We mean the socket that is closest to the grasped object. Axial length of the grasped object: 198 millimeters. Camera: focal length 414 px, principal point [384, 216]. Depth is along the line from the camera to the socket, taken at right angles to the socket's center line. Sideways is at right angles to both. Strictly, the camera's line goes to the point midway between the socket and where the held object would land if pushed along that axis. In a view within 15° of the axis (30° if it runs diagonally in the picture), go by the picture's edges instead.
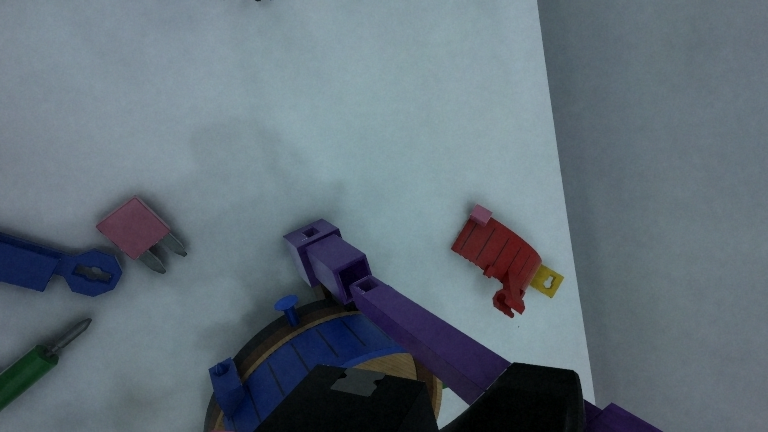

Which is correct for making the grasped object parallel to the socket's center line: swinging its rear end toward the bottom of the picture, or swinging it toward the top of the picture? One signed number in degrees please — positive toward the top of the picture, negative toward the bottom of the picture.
-1
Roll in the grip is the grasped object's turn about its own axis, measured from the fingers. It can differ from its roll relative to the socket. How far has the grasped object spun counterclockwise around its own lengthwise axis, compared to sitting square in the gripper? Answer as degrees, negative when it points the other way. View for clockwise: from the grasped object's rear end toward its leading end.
1
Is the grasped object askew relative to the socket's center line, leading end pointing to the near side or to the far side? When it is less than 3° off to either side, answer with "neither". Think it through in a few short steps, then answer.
If it were straight, the grasped object would be seen about 35° from end-on
It's seen about 29° from end-on
Its rear end leans 35 - 29 = 6° to the near side, so its leading end points to the far side
Final answer: Far side
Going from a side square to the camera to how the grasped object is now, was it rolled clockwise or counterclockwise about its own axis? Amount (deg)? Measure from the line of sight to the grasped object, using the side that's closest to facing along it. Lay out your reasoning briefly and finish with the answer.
Across its leading end, its midline runs from [351, 292] to [368, 284]
Square to the camera, that would run from [354, 296] to [366, 280]
So it's rolled about 30° clockwise
Final answer: Clockwise, 30°
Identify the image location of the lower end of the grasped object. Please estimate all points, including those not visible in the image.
[360, 288]
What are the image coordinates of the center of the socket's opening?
[355, 279]
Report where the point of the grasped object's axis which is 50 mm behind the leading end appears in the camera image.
[396, 315]
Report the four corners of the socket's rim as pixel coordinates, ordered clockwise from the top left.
[337, 272], [363, 258], [372, 286], [346, 300]
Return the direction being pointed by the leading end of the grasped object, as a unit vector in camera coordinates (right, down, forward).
[-0.44, -0.13, 0.89]
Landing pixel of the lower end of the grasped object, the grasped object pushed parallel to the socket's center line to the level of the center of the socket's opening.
[353, 282]
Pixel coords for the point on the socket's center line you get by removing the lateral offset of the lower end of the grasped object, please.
[362, 285]
